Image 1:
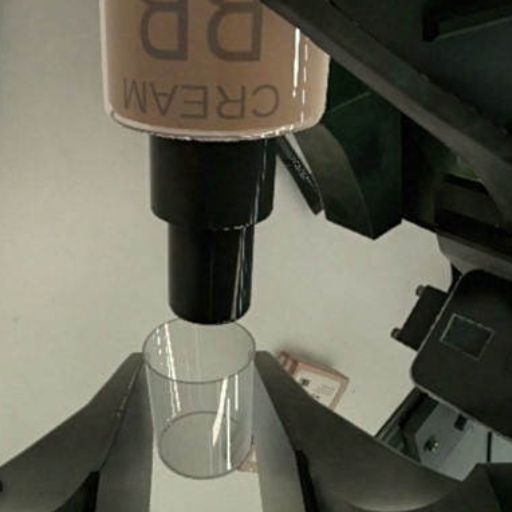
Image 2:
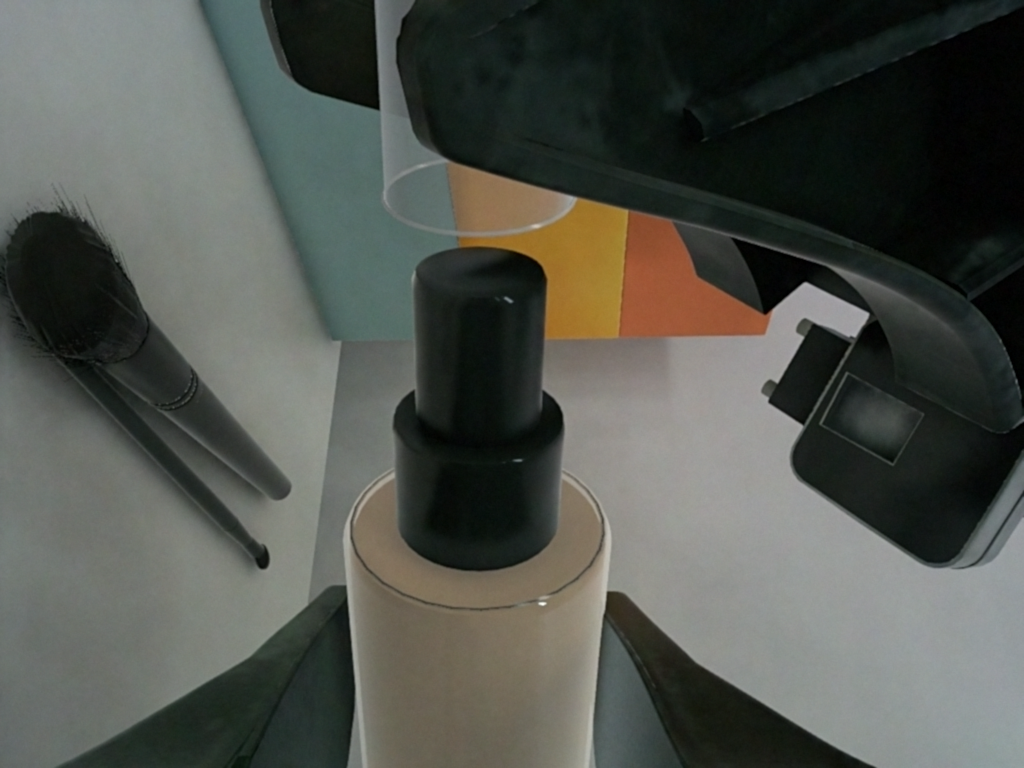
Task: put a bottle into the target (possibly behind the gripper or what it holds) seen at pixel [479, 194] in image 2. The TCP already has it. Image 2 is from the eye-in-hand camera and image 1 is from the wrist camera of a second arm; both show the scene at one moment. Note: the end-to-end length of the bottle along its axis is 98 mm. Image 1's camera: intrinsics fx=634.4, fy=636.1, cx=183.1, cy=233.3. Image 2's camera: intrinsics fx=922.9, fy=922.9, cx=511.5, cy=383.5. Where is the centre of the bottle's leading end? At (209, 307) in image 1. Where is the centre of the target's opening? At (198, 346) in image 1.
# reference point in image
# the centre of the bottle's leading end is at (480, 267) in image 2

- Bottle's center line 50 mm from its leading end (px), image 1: (214, 40)
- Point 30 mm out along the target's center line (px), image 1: (192, 207)
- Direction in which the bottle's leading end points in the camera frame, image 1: [0.00, 0.92, 0.39]
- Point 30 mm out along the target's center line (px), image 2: (482, 403)
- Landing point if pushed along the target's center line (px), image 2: (479, 205)
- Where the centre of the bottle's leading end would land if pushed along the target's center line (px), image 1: (210, 340)
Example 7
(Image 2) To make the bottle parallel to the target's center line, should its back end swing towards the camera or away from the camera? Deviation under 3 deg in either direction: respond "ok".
Away
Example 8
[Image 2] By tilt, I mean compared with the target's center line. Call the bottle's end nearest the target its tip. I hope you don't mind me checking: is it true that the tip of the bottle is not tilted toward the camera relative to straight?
Yes
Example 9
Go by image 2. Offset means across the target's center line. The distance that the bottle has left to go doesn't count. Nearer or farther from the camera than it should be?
nearer
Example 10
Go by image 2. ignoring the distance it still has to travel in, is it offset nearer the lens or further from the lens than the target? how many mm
nearer the lens, 2.9 mm
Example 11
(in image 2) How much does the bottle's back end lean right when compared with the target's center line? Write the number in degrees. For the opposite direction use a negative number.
-1
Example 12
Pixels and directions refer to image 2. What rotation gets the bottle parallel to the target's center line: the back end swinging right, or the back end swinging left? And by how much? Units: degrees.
Right, 1 deg
